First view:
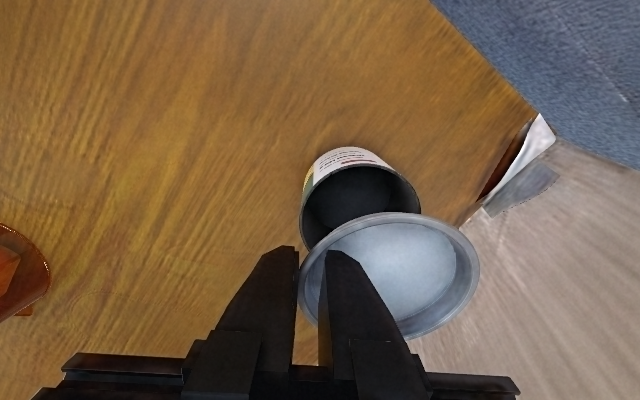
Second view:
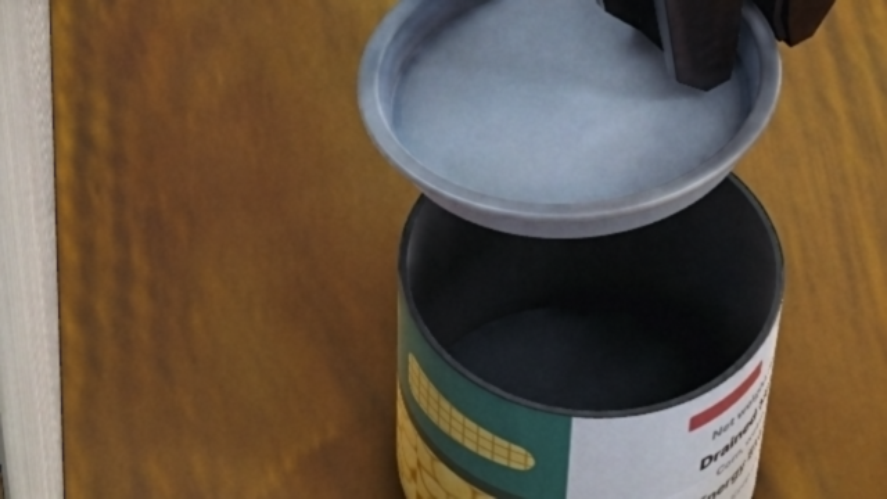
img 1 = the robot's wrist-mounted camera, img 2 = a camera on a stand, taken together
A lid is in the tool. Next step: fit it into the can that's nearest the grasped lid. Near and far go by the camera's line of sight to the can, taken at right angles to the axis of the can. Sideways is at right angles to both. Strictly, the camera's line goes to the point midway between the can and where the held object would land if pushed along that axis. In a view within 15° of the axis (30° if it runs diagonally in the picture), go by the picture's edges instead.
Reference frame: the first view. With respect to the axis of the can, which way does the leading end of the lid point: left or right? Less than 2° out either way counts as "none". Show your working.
Leading end at (380,274)
10 mm back along its center line: (387,295)
If it were straight, that would be at (387,292)
The difference has a component of 1.5 px left
At about 2.78 px/mm, that's 1.5 / 2.78 = 0.5 mm
Its back end leans asin(0.5 / 10) = 3° that way, so its leading end points right
So: Right
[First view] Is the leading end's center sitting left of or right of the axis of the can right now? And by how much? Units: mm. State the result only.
0.4 mm right
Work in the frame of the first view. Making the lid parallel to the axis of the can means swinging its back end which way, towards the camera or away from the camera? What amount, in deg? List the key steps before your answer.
If it were straight, the lid would be seen about 41° from end-on
It's seen about 48° from end-on
Its back end leans 48 - 41 = 7° away from the camera, so its leading end points towards the camera
So: 7° towards
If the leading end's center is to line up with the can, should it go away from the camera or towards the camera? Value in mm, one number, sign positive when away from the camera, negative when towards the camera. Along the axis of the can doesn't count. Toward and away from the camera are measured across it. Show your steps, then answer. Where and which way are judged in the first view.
The first view: leading end at (380,274), can at (360,223)
The second view: leading end at (570,110), can at (591,263)
Let g be the gap along the axis, d the offset away from the first view's camera, and s the offset to the right in the first view
s ≈ 0.4 mm
In the first view it looks 21.8 mm out along the axis: 0.48 g + 0.88 d = 21.8
In the second view it looks -5.2 mm across the axis (right is positive): -0.93 d - 0.35 s = -5.2
Solving: g = 35.4 mm, d = 5.4 mm
So: -5.4
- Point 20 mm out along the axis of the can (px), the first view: (367,243)
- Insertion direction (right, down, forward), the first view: [-0.02, -0.36, 0.93]
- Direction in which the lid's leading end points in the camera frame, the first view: [-0.02, -0.48, 0.88]
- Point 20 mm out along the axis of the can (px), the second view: (597,185)
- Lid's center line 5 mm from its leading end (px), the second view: (569,86)
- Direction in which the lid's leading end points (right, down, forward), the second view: [0.07, 0.71, 0.70]
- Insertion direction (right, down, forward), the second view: [-0.01, 0.64, 0.77]
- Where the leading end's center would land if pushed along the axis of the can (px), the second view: (561,254)
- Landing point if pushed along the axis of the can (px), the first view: (364,231)
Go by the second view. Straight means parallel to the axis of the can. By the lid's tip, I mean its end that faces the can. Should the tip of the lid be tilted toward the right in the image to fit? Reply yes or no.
no
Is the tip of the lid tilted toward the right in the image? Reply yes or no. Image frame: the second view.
yes
